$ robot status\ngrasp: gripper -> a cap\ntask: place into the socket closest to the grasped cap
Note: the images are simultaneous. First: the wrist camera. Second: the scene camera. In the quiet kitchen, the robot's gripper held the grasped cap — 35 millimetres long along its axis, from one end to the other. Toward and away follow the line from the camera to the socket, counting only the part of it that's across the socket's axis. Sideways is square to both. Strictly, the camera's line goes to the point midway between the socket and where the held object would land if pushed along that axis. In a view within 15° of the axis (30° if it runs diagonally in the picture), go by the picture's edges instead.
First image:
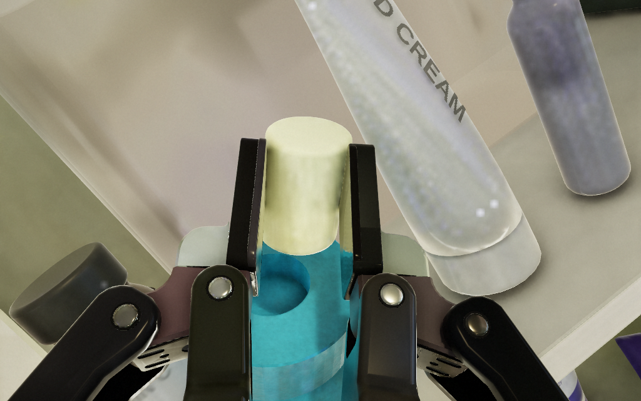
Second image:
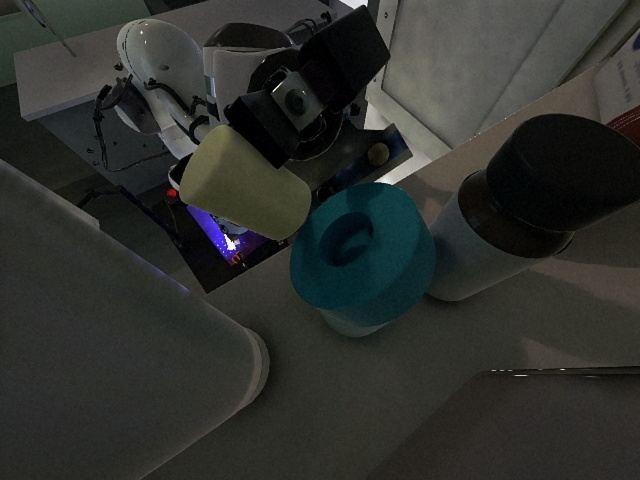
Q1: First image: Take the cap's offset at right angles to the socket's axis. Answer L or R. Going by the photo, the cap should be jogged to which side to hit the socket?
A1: L

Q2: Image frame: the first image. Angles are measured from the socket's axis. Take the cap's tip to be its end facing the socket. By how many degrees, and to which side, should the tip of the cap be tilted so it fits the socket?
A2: 5° to the right

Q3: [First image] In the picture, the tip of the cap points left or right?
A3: left

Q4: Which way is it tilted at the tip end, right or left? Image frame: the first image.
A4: left

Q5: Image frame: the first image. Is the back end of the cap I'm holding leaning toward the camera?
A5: No.

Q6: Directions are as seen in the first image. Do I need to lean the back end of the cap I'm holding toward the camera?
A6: Yes.

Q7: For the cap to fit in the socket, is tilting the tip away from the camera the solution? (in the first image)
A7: Yes

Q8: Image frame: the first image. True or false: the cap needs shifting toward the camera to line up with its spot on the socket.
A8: False

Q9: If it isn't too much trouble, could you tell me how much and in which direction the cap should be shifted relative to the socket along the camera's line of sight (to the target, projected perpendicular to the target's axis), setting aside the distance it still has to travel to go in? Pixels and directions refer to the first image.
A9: 1 mm away from the camera
